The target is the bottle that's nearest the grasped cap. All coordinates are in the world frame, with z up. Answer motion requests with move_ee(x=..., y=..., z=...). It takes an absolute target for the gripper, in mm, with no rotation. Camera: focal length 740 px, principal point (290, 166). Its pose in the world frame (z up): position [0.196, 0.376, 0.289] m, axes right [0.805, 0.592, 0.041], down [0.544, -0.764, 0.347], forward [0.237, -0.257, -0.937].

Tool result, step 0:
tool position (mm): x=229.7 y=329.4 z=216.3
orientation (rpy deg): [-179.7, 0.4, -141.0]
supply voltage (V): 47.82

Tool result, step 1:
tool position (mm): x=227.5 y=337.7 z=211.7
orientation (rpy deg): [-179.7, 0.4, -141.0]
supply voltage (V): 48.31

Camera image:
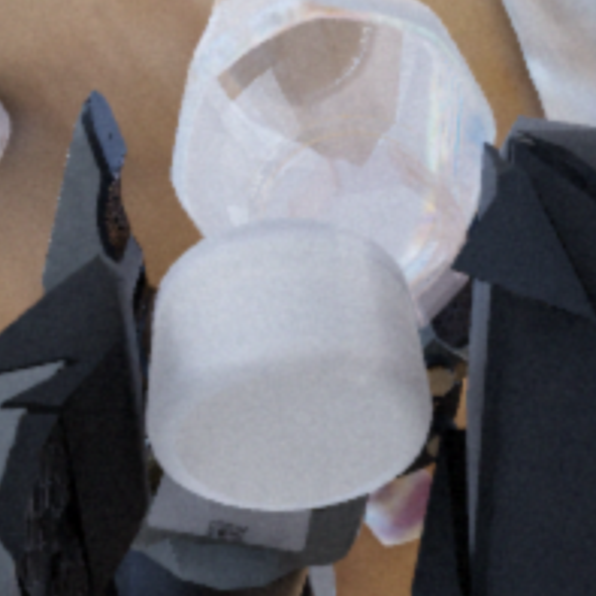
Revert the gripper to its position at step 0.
move_ee(x=229.7, y=329.4, z=216.3)
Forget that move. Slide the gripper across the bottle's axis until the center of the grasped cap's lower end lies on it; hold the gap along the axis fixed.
move_ee(x=237.8, y=346.3, z=211.7)
